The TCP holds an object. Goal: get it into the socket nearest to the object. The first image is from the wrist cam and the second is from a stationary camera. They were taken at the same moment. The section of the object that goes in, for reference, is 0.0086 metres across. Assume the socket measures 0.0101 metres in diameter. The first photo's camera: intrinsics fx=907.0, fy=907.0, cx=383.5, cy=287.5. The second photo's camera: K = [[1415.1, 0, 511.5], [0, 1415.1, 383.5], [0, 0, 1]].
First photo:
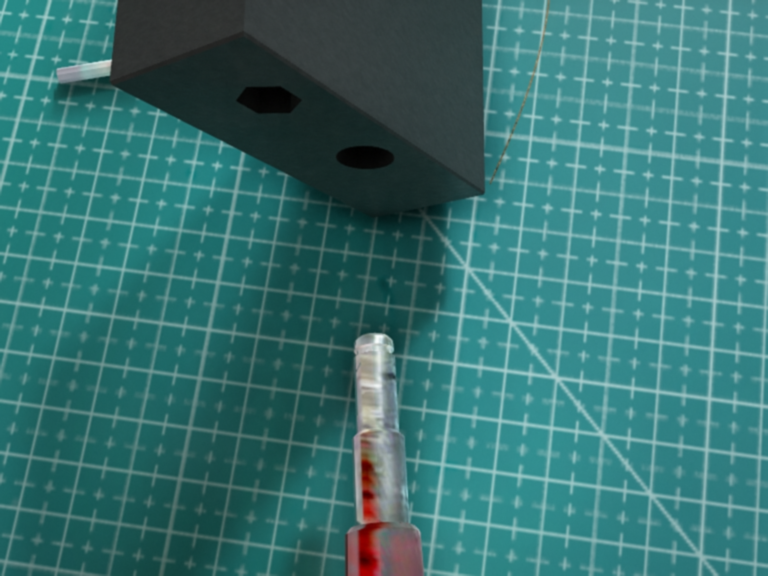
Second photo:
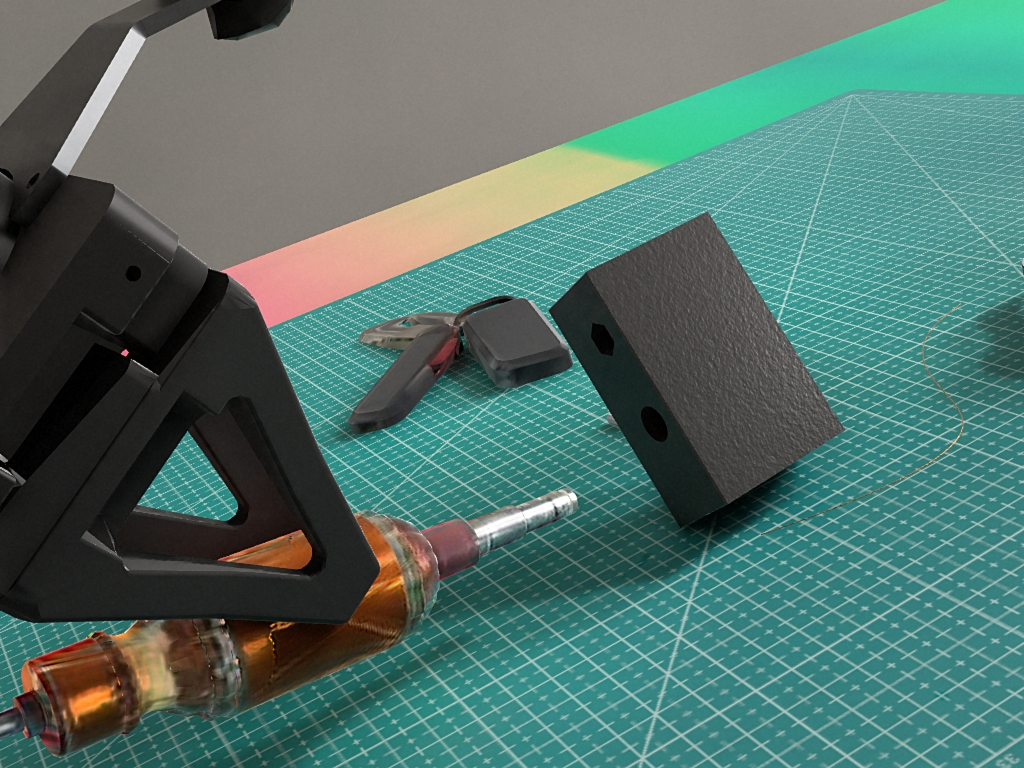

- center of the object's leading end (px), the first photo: (373, 338)
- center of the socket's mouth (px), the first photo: (365, 157)
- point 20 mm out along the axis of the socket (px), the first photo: (362, 268)
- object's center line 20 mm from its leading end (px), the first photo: (378, 453)
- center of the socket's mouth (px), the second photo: (654, 424)
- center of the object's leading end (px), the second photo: (571, 500)
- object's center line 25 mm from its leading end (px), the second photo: (491, 531)
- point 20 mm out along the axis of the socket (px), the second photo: (594, 458)
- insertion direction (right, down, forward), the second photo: [0.79, -0.42, 0.45]
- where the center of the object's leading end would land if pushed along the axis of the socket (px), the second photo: (663, 445)
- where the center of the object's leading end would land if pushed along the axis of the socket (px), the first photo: (376, 170)

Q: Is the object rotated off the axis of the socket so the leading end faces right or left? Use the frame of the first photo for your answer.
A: left

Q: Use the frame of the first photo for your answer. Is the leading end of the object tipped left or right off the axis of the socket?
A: left

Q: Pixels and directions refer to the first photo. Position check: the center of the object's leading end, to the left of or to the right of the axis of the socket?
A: right

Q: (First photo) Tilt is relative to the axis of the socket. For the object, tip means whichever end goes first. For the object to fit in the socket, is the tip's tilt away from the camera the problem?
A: Yes

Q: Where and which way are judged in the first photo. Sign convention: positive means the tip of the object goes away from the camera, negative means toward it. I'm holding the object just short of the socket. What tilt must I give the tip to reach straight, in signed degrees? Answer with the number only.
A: -11

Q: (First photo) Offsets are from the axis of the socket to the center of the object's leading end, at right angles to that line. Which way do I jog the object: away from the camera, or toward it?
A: toward
